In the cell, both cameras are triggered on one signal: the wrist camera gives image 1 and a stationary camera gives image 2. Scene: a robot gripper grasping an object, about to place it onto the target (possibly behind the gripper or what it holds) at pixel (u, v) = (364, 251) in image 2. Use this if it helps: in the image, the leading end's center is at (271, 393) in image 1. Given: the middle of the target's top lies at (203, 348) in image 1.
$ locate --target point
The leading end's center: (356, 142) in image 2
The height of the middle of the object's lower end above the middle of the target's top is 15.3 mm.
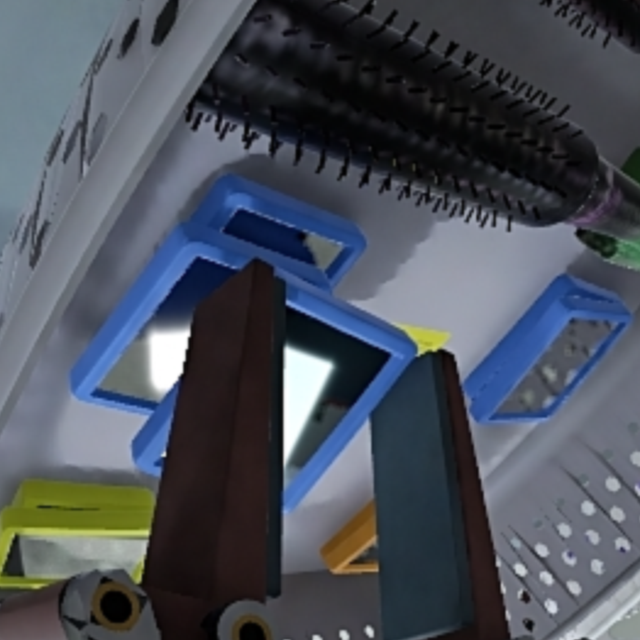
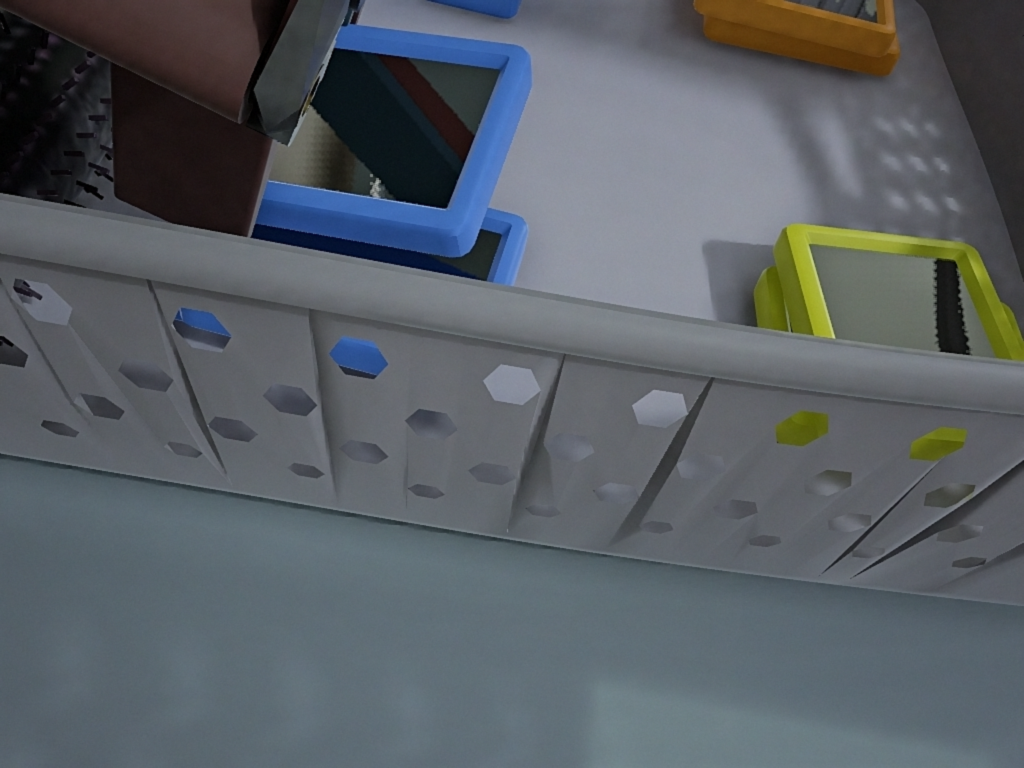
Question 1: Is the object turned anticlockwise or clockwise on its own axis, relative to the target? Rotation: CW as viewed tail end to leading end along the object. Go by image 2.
clockwise

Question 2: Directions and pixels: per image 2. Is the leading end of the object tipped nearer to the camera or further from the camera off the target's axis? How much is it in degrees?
further, 9 degrees

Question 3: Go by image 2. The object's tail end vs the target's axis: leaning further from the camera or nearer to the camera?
nearer

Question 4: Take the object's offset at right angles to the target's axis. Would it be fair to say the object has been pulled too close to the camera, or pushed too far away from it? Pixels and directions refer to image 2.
pushed

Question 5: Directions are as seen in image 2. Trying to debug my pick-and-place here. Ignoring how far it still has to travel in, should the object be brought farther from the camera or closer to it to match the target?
Closer

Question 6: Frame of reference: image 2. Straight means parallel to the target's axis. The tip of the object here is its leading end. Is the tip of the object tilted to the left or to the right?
The tip is tilted to the right.

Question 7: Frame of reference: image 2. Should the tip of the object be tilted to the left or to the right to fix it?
The tip should be tilted to the left.

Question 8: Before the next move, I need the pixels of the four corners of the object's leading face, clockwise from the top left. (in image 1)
(261, 257), (412, 332), (279, 499), (125, 446)

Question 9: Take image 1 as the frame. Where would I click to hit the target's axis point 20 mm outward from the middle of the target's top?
(229, 417)

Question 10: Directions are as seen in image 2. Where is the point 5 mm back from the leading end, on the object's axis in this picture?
(350, 120)

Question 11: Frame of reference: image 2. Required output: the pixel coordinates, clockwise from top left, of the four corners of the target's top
(266, 147), (534, 218), (479, 376), (167, 290)

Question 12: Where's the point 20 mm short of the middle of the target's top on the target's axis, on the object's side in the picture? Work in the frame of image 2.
(367, 159)

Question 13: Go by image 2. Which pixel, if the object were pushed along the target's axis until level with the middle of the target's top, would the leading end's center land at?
(355, 211)

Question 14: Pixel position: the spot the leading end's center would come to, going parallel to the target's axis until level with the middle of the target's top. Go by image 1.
(248, 343)

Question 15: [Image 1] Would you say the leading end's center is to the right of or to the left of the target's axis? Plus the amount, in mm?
right, 10 mm
